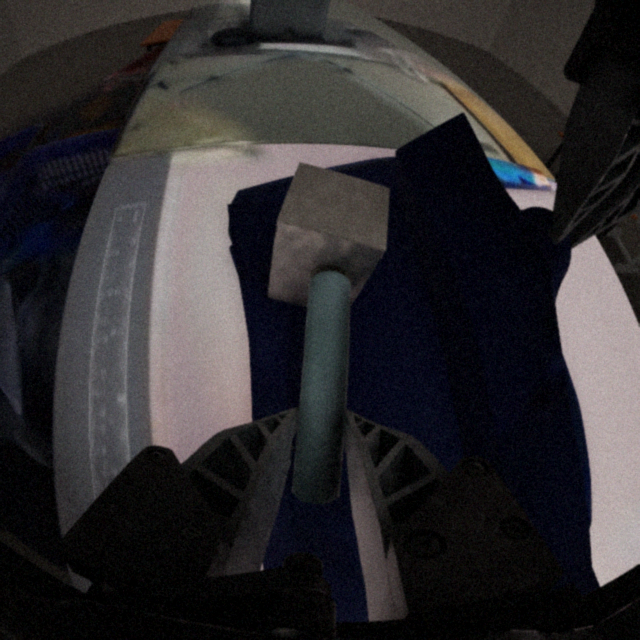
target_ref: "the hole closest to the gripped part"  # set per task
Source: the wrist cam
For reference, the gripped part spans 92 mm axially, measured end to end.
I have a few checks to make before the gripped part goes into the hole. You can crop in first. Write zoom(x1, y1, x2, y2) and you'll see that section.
zoom(200, 250, 390, 440)
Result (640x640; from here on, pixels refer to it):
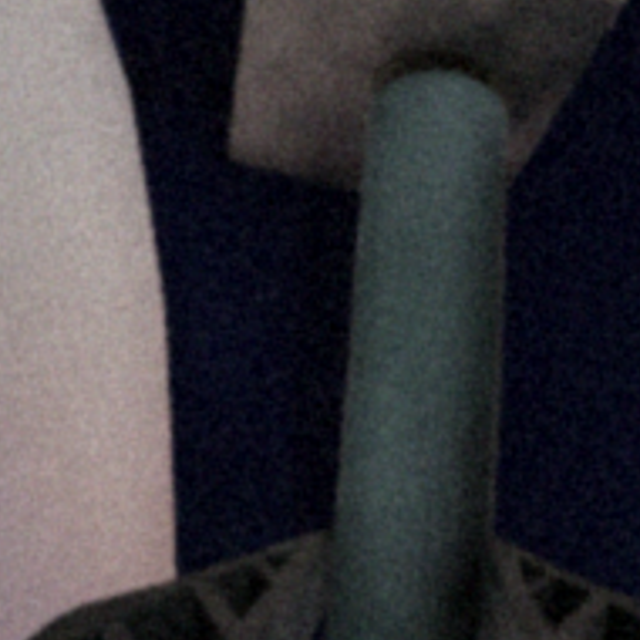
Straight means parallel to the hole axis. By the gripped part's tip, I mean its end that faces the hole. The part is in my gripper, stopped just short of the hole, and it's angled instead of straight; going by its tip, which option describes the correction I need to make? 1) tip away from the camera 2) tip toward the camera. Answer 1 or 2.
1
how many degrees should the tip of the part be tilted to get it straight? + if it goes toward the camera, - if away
-6°
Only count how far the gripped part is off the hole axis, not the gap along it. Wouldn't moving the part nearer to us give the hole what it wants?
No
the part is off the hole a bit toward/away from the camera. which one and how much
toward, 2 mm
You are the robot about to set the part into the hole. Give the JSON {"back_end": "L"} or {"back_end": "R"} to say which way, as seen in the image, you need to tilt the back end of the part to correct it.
{"back_end": "L"}
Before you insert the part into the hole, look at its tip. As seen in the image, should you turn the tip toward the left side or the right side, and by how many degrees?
The right side, 7 degrees
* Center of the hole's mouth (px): [440, 92]
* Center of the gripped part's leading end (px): [439, 90]
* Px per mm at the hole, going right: 7.6
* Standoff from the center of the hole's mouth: 0.001 m
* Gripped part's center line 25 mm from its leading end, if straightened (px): [405, 263]
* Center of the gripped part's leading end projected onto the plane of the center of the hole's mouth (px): [440, 82]
